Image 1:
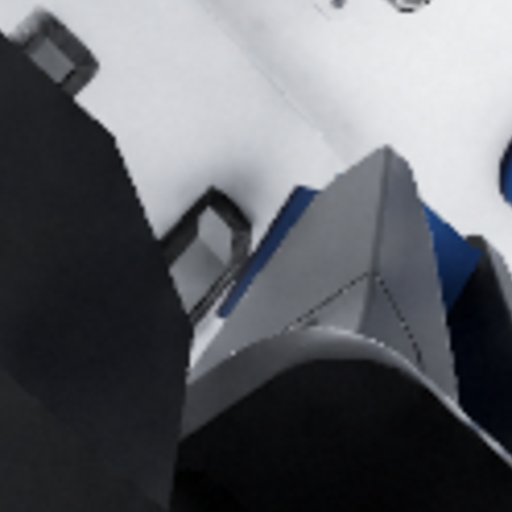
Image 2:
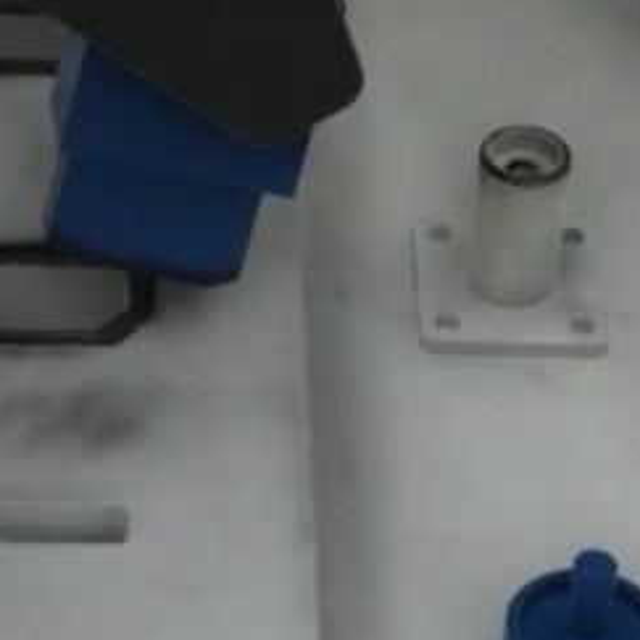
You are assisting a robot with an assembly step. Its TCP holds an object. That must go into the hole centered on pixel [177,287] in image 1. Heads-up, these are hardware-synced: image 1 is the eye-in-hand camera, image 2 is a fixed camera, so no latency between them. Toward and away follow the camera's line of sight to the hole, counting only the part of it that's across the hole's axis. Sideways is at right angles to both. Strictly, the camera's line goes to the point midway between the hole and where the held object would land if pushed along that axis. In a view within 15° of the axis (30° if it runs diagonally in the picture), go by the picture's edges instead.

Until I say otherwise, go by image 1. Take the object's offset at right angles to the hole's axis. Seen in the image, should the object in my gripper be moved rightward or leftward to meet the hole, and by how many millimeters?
Leftward, 10.1 mm
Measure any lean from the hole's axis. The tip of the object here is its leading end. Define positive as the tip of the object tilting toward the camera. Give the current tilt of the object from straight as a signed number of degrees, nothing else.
-19
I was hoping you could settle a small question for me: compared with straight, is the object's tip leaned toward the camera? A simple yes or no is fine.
No
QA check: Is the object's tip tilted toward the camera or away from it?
The tip is tilted 19° away from the camera.
